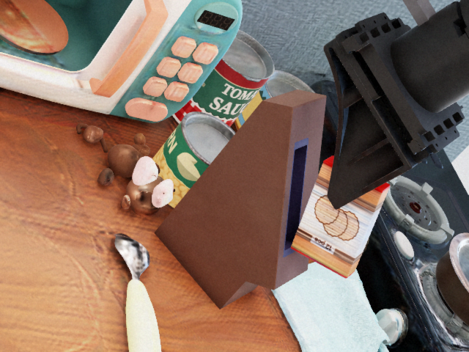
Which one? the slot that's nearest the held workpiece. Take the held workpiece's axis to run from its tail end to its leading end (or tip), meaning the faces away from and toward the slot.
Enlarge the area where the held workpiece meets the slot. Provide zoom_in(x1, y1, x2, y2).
zoom_in(240, 80, 410, 250)
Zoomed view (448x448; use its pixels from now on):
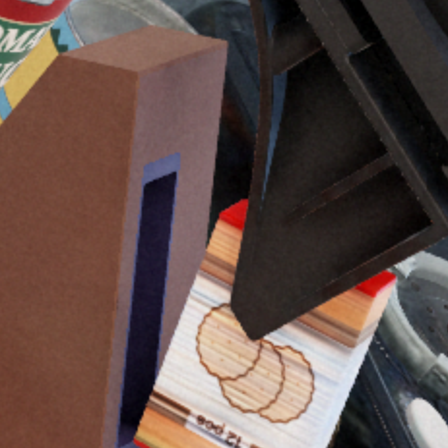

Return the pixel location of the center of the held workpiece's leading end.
(187, 321)

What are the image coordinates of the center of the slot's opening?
(146, 310)

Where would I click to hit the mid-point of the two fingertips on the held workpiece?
(253, 312)

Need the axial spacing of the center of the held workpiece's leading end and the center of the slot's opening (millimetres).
13

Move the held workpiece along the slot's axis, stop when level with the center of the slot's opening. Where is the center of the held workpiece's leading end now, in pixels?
(147, 310)

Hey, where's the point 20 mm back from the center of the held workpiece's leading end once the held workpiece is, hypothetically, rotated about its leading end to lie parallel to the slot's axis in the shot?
(251, 338)

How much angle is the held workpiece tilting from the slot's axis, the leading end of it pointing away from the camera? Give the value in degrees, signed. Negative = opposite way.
-9

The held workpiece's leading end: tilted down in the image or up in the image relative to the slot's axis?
Up

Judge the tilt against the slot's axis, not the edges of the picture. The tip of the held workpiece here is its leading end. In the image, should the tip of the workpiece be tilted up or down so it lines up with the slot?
down
